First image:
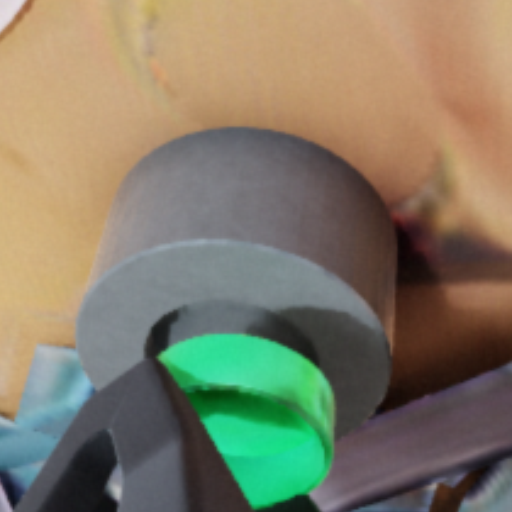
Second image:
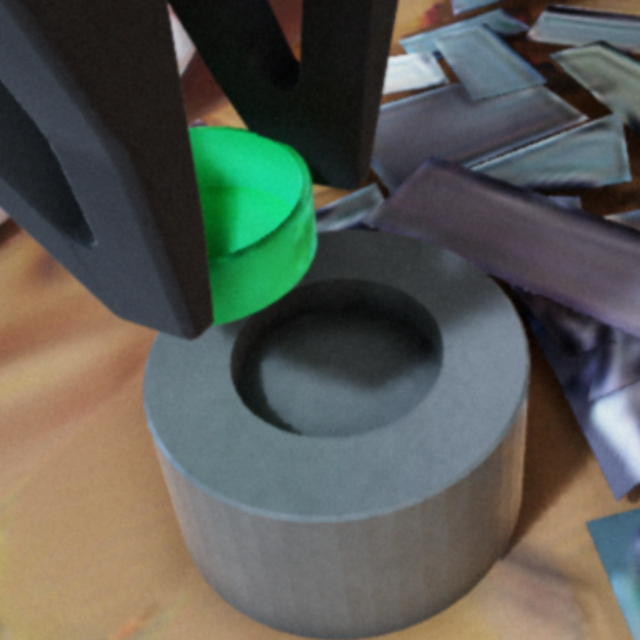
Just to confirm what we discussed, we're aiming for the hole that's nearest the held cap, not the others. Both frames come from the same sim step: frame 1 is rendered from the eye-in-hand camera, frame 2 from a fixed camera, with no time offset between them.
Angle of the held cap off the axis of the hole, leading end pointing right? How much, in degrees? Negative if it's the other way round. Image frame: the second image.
0
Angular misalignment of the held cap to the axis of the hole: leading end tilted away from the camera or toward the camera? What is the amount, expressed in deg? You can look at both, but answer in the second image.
0°
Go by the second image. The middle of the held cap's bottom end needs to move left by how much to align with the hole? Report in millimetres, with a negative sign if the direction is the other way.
-15.5
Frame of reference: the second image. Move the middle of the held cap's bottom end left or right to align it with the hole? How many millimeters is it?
15.5 mm right
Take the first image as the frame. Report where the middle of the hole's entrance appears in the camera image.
(231, 364)
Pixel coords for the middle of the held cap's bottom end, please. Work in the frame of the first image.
(239, 395)
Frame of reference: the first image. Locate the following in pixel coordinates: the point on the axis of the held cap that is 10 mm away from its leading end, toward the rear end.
(231, 447)
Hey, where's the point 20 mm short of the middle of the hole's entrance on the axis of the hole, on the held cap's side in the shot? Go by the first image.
(215, 453)
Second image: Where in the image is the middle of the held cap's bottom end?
(207, 255)
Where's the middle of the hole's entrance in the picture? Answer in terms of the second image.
(337, 351)
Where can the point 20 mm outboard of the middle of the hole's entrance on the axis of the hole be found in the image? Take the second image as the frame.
(325, 249)
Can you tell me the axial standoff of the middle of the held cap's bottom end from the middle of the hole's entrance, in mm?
20.0
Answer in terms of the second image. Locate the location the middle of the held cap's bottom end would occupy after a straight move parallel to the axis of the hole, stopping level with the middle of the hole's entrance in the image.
(229, 357)
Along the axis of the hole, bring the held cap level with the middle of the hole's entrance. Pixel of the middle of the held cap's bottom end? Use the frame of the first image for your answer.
(254, 304)
